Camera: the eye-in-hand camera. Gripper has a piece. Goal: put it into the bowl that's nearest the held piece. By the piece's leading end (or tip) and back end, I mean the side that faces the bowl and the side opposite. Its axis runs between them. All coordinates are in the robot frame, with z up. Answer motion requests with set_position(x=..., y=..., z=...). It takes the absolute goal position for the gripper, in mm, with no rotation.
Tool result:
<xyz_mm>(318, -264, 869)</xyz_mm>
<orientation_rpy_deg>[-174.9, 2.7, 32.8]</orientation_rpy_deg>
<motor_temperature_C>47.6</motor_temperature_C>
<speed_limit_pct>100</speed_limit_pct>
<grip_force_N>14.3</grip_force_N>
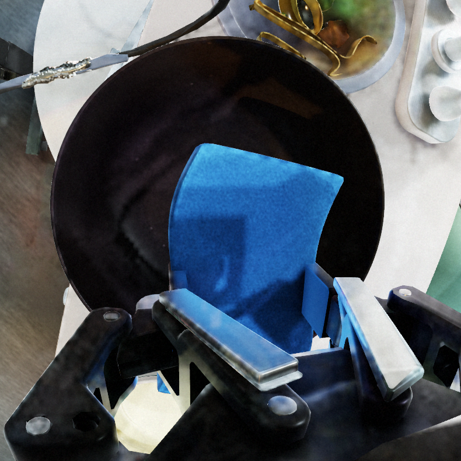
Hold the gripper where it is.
set_position(x=318, y=-264, z=869)
